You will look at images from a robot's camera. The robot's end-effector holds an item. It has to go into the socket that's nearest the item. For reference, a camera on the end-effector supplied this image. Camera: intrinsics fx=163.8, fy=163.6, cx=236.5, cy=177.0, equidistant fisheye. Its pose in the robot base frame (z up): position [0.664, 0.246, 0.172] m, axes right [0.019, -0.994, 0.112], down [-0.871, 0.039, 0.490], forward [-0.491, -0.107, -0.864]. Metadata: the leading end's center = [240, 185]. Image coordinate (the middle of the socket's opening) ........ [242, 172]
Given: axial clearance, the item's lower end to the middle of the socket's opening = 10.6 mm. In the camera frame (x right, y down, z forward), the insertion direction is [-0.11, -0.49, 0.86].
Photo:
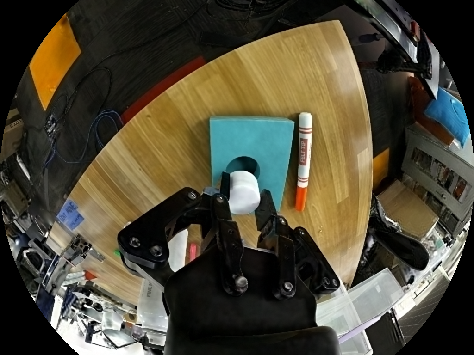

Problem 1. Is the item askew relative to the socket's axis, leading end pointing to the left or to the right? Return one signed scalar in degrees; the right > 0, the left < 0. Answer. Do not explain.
6
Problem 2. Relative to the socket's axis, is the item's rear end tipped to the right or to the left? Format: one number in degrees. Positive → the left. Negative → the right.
6
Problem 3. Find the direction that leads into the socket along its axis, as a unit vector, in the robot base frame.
[0.00, 0.00, -1.00]
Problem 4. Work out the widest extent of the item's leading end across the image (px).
34 px
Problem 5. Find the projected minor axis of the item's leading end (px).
28 px
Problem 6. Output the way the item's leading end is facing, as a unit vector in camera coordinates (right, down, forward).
[-0.01, -0.51, 0.86]
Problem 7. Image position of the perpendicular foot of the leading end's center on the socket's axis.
[244, 177]
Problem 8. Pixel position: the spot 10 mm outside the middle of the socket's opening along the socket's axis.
[244, 177]
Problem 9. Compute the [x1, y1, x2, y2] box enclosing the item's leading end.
[223, 170, 257, 199]
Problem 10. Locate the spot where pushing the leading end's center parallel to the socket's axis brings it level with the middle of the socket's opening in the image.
[239, 180]
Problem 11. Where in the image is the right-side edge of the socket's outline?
[259, 168]
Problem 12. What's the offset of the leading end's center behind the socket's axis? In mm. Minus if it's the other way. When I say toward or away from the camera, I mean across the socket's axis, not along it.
7.6
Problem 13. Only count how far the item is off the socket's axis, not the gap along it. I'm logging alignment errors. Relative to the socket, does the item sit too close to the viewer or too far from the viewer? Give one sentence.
It sits too far from the viewer.
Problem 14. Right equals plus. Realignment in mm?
5.8 mm
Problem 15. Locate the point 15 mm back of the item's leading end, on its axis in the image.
[241, 194]
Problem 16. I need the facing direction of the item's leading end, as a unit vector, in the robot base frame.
[0.02, -0.10, -0.99]
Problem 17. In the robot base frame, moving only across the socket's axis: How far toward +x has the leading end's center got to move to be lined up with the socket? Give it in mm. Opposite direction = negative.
8.9
